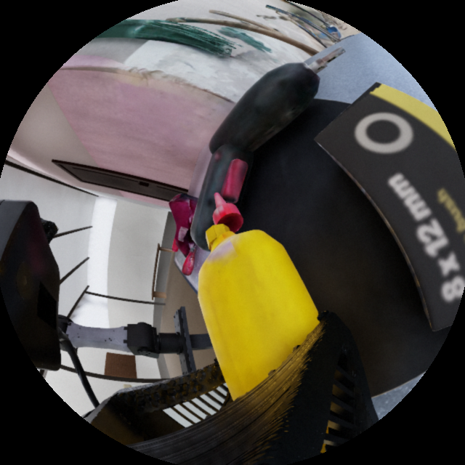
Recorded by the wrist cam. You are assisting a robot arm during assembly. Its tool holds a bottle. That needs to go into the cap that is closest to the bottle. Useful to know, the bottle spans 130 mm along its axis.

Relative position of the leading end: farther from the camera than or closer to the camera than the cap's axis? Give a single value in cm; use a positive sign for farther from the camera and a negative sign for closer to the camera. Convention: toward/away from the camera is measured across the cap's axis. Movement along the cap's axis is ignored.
-0.58
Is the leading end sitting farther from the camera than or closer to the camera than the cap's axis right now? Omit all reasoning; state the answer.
closer
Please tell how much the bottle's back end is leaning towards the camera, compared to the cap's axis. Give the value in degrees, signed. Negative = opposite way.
-4.2
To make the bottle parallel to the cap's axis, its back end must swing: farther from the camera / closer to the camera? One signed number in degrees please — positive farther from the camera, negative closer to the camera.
-4.2
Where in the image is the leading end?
(217, 232)
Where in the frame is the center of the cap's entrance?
(229, 224)
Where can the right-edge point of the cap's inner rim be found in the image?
(241, 219)
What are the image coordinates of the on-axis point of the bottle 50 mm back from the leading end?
(246, 312)
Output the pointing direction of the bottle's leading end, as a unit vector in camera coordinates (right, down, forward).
[-0.32, -0.75, 0.58]
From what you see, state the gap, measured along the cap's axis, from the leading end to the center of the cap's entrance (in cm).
0.74 cm
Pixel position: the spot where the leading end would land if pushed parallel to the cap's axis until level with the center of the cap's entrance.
(214, 224)
